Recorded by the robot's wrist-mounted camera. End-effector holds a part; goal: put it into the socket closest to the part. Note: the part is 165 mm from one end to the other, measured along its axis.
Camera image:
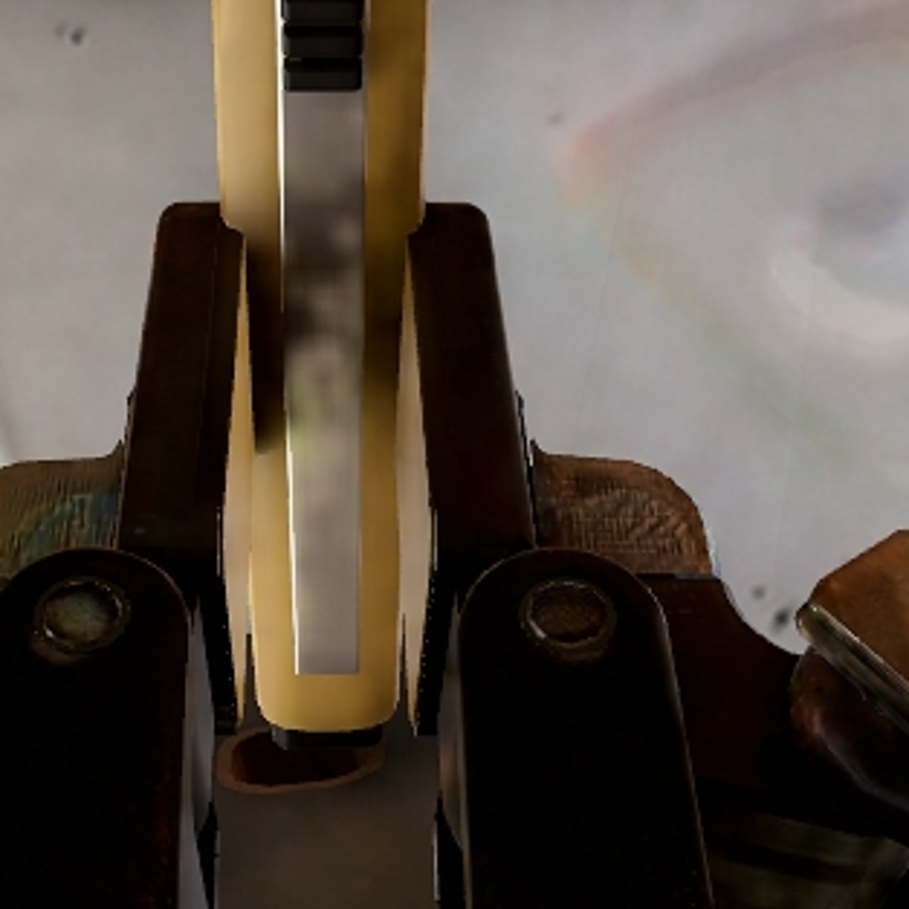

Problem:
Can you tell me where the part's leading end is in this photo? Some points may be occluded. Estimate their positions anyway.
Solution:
(328, 729)

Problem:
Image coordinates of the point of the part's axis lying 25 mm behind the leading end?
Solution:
(326, 575)

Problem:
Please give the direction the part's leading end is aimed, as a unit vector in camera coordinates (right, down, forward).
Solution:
[-0.03, 0.82, 0.58]

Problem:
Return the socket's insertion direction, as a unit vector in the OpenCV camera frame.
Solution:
[0.14, 0.91, 0.39]

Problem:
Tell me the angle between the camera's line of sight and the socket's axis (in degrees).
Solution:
49°

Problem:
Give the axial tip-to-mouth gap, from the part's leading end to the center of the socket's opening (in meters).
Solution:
0.0038 m

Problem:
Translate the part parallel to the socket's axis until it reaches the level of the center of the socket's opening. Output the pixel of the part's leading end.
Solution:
(334, 754)

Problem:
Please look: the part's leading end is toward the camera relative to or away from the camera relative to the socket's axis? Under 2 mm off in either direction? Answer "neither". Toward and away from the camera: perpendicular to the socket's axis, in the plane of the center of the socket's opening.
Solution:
neither

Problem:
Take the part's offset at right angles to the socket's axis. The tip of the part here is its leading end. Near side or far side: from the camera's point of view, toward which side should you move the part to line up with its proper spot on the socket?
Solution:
Far side

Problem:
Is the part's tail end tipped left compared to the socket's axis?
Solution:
no

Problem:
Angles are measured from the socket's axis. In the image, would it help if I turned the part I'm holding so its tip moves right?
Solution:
Yes

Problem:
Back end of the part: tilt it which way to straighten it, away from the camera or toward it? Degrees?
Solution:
Away from the camera, 14°
